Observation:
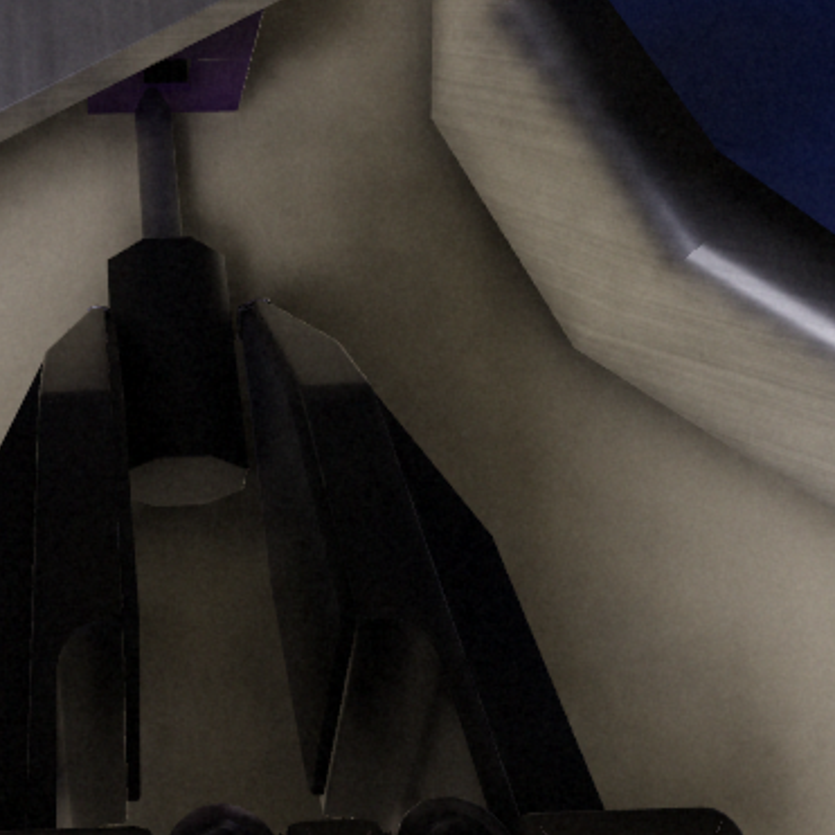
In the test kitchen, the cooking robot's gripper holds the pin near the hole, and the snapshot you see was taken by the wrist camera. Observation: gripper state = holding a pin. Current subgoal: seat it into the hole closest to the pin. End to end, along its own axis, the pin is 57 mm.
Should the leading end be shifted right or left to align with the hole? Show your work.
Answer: Leading end at [150, 91], hole at [167, 74]
Gap along the axis ≈ 1.1 mm
Pushed straight in, it lands at [150, 84]
Its miss has a component of 17.0 px left
Scale that way ≈ 7.33 px/mm
Offset = 17.0 / 7.33 = 2.3 mm
Answer: right
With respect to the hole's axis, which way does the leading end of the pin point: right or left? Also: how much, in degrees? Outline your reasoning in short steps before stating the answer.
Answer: Leading end at [150, 91]
50 mm back along its center line: [176, 423]
If it were straight, that would be at [167, 451]
The difference has a component of 11.2 px right
At about 8.65 px/mm, that's 11.2 / 8.65 = 1.3 mm
Its rear end leans asin(1.3 / 50) = 1° that way, so its leading end points left
Answer: left, 1 degree
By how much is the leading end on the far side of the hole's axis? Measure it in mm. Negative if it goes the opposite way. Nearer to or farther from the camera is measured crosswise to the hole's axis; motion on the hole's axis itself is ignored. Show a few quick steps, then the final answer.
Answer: Leading end at [150, 91], hole at [167, 74]
Gap along the axis ≈ 1.1 mm
Pushed straight in, it lands at [150, 84]
Its miss has a component of 8.7 px away from the camera
Scale that way ≈ 3.98 px/mm
Offset = 8.7 / 3.98 = 2.2 mm
Answer: 2.2
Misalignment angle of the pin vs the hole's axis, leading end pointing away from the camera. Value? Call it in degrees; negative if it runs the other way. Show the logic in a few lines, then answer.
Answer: If it were straight, the pin would be seen about 58° from end-on
It's seen about 47° from end-on
Its rear end leans 58 - 47 = 11° towards the camera, so its leading end points away from the camera
Answer: 11
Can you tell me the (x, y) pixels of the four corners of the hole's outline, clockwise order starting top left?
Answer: [144, 61], [191, 60], [188, 86], [143, 87]
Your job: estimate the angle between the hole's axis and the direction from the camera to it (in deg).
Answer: 58 degrees
